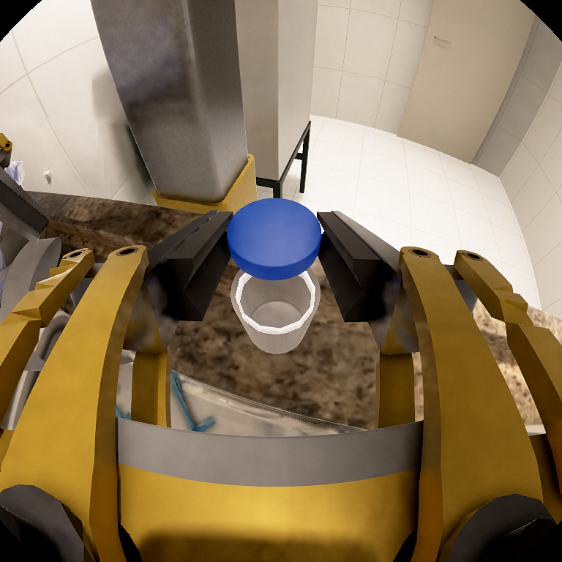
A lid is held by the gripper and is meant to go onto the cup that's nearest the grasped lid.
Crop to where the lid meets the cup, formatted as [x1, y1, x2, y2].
[140, 150, 360, 370]
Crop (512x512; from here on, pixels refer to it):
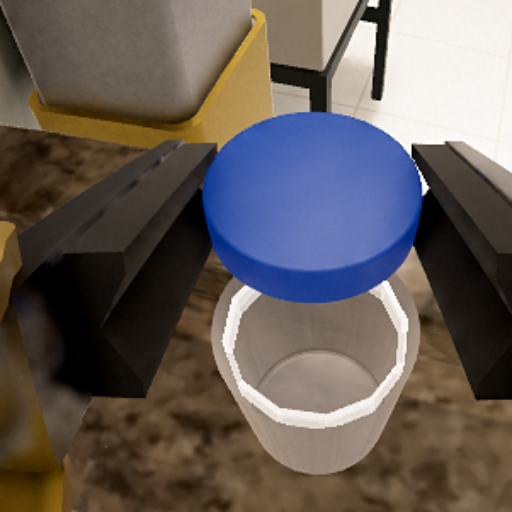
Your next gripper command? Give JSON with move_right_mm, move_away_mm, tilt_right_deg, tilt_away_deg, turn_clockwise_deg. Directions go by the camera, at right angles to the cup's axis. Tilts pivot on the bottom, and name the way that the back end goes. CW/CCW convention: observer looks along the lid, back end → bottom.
{"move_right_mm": -0.2, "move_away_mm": -23.7, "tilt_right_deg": -1, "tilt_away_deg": -3, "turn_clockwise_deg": 0}
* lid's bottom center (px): (312,213)
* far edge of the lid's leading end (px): (310,142)
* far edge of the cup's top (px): (313,251)
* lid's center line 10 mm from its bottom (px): (312,182)
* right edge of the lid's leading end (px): (416,212)
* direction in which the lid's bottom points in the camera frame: [-0.02, 0.52, 0.85]
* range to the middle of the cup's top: 12.4 cm
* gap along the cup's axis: 9.1 mm
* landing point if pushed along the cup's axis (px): (313,237)
